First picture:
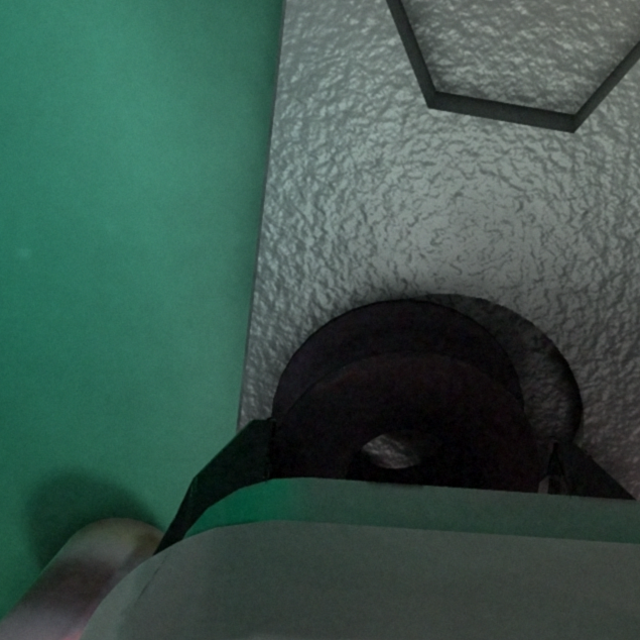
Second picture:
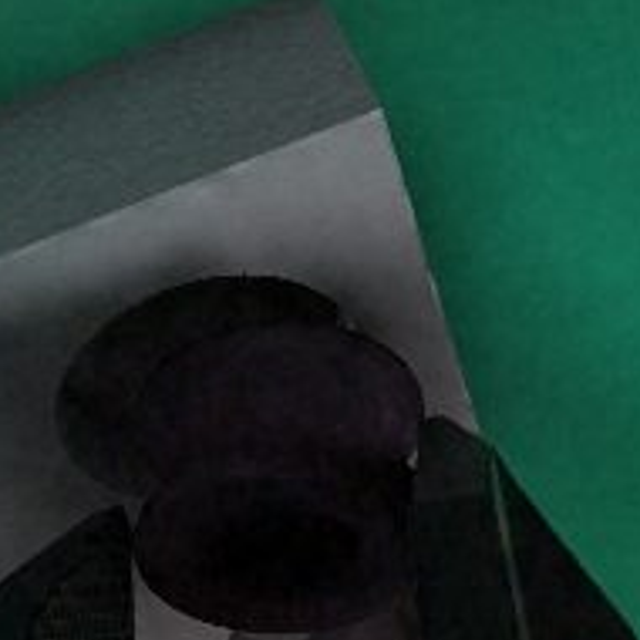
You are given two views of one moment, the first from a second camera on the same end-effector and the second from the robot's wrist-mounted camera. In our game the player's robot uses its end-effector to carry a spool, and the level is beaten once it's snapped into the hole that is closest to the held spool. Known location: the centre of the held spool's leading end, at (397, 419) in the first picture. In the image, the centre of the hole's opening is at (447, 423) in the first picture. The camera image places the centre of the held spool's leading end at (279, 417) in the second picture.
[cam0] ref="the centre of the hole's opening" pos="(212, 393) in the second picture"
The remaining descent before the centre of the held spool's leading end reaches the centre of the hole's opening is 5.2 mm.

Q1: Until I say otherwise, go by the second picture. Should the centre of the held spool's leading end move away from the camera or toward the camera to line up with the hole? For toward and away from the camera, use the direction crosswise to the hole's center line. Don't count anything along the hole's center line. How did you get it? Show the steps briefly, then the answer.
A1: The second picture: leading end at (279, 417), hole at (212, 393)
The first picture: leading end at (397, 419), hole at (447, 423)
Let g be the gap along the axis, d the offset away from the second picture's camera, and s the offset to the right in the second picture
s ≈ 6.5 mm
In the second picture it looks 4.6 mm out along the axis: 0.77 g + 0.63 d - 0.02 s = 4.6
In the first picture it looks 0.9 mm out along the axis: 0.45 g - 0.89 d - 0.06 s = 0.9
Solving: g = 5.2 mm, d = 1.2 mm
Final answer: Toward
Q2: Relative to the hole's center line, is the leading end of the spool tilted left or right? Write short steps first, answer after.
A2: Leading end at (279, 417)
10 mm back along its center line: (284, 496)
If it were straight, that would be at (302, 490)
The difference has a component of 19.3 px left
At about 9.37 px/mm, that's 19.3 / 9.37 = 2.1 mm
Its back end leans asin(2.1 / 10) = 12° that way, so its leading end points right
Final answer: Right
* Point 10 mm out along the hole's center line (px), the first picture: (439, 458)
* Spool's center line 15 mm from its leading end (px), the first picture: (407, 478)
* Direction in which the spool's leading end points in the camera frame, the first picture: [-0.08, -0.39, 0.92]
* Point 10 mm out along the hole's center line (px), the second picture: (232, 464)
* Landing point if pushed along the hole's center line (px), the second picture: (268, 382)
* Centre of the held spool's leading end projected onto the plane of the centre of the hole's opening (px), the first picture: (402, 402)
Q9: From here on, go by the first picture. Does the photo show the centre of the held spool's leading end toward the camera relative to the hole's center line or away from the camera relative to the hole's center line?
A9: Toward
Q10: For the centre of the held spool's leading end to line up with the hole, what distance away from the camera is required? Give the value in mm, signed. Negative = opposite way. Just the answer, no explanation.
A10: 1.4
